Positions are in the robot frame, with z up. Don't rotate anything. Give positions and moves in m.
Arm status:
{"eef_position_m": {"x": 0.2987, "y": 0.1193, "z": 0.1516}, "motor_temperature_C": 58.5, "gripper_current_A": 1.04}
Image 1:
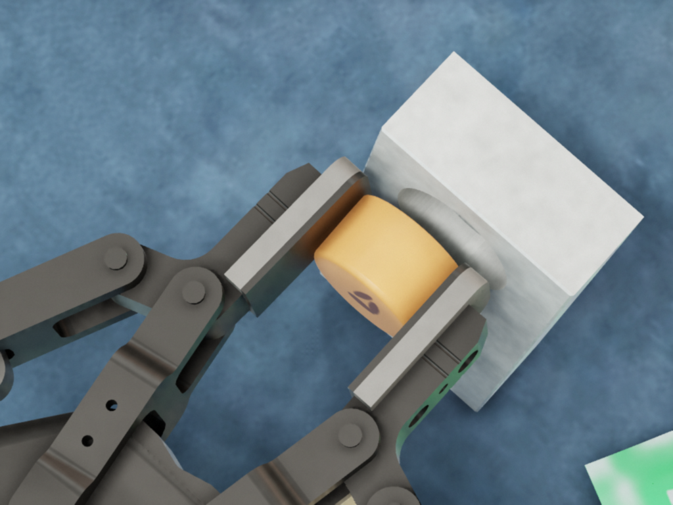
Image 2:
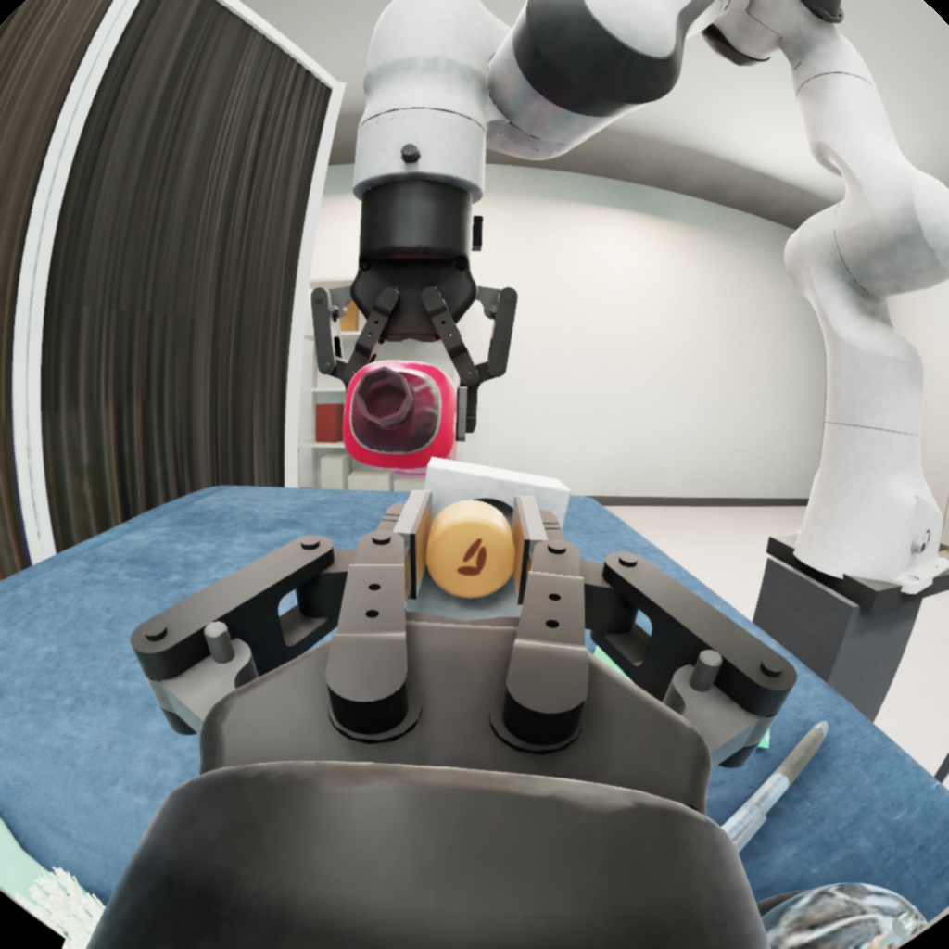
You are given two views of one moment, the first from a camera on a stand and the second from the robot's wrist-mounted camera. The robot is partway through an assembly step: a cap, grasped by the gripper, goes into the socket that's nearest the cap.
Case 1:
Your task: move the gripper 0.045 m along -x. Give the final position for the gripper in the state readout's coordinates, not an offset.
{"x": 0.2537, "y": 0.1193, "z": 0.1516}
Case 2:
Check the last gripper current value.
1.04 A
